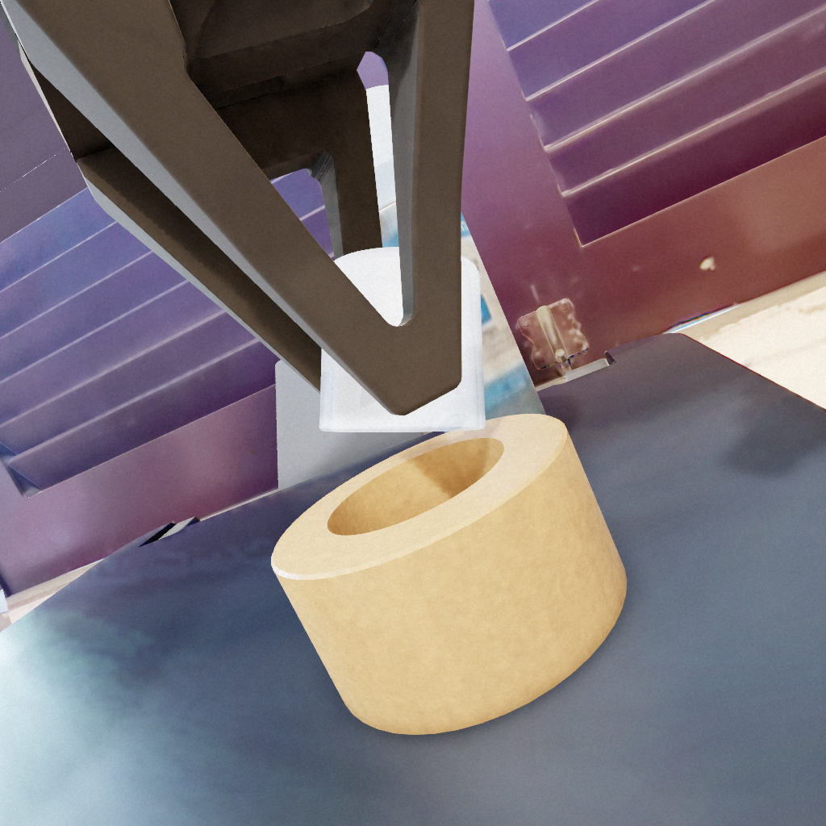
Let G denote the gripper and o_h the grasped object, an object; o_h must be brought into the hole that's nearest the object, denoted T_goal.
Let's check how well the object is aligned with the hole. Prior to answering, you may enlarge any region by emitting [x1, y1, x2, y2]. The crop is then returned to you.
[140, 90, 570, 520]
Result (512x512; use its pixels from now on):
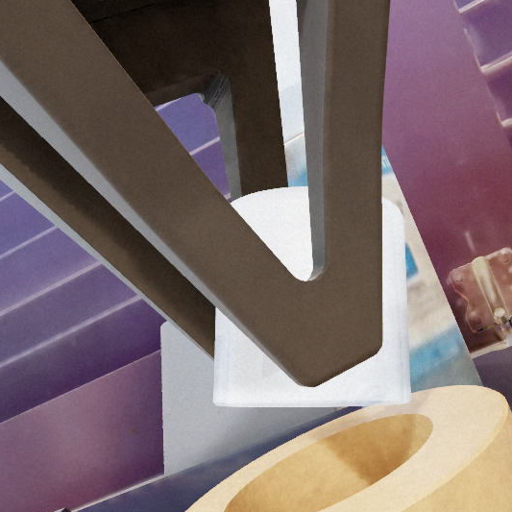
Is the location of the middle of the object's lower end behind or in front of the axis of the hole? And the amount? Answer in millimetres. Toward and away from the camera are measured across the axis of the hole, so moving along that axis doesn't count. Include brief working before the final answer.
Leading end at [312, 403], hole at [326, 466]
Gap along the axis ≈ 9.8 mm
Pushed straight in, it lands at [335, 451]
Its miss has a component of 10.4 px away from the viewer
Scale that way ≈ 1.5 px/mm
Offset = 10.4 / 1.5 = 6.9 mm
Final answer: 6.9 mm behind
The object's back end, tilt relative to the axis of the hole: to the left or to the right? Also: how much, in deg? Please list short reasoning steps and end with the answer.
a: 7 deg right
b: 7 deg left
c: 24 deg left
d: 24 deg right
Leading end at [312, 403]
30 mm back along its center line: [310, 237]
If it were straight, that would be at [240, 249]
The difference has a component of 70.1 px to the right
At about 5.64 px/mm, that's 70.1 / 5.64 = 12.4 mm
Its back end leans asin(12.4 / 30) = 24° that way, so its leading end points to the left
Final answer: d
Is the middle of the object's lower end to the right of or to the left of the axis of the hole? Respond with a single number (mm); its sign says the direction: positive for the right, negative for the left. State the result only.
2.5
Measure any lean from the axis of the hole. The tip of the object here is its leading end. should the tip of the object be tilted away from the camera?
yes
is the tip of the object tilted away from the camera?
no
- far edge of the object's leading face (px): [305, 400]
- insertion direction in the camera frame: [0.41, 0.90, 0.16]
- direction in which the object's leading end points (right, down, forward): [0.01, 1.00, 0.01]
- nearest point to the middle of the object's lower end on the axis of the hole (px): [302, 416]
